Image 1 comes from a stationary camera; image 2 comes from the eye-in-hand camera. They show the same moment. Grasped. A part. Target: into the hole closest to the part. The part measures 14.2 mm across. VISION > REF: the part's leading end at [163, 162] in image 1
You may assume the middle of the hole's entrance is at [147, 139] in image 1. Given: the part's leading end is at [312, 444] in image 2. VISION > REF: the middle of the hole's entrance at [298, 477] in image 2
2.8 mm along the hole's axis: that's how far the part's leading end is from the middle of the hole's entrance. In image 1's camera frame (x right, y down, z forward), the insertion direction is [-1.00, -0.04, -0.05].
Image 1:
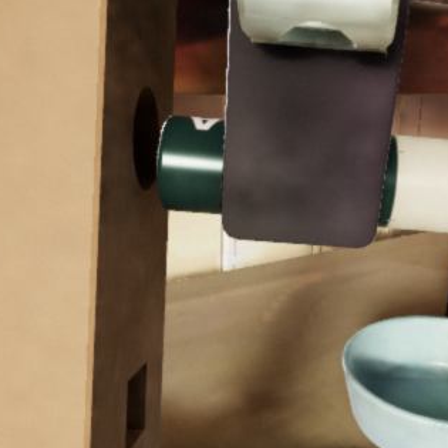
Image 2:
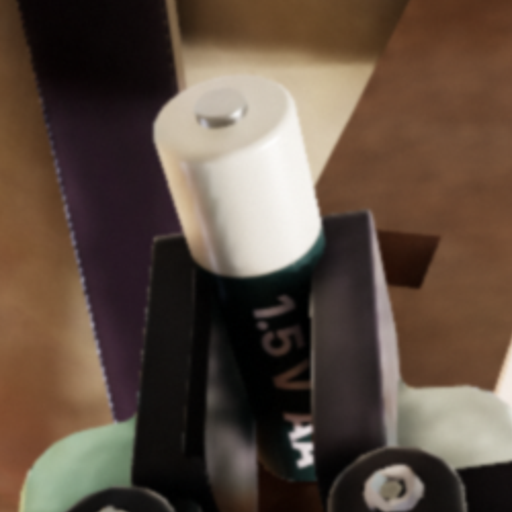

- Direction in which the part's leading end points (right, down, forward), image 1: [-0.99, -0.08, -0.06]
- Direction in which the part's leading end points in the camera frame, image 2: [0.15, 0.67, 0.73]
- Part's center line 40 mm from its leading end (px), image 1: [426, 184]
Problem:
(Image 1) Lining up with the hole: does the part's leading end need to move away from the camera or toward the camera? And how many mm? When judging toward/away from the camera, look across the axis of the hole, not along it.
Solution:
Away, 2 mm
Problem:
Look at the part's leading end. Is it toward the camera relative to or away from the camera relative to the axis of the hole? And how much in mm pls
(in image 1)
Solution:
Toward, 2 mm
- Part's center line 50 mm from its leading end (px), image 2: [220, 105]
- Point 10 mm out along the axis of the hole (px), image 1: [213, 143]
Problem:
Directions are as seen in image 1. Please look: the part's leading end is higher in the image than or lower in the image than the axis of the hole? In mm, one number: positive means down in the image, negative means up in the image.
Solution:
3
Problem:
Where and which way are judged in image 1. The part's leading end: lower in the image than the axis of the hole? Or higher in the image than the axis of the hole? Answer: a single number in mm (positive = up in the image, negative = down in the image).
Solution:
-3
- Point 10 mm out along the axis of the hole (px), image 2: [282, 426]
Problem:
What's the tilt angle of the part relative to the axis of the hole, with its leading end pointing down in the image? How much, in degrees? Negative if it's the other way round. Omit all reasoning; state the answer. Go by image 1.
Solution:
-2
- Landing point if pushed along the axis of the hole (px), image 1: [144, 161]
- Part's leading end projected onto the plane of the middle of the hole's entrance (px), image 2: [317, 458]
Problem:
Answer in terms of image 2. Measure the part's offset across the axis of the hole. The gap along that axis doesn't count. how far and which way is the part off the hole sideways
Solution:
3 mm right
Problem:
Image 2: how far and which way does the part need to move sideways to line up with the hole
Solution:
3 mm left
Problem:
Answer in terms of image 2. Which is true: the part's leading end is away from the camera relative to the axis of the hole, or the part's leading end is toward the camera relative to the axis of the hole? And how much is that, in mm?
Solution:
Away, 2 mm
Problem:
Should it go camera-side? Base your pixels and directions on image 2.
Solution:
Yes.
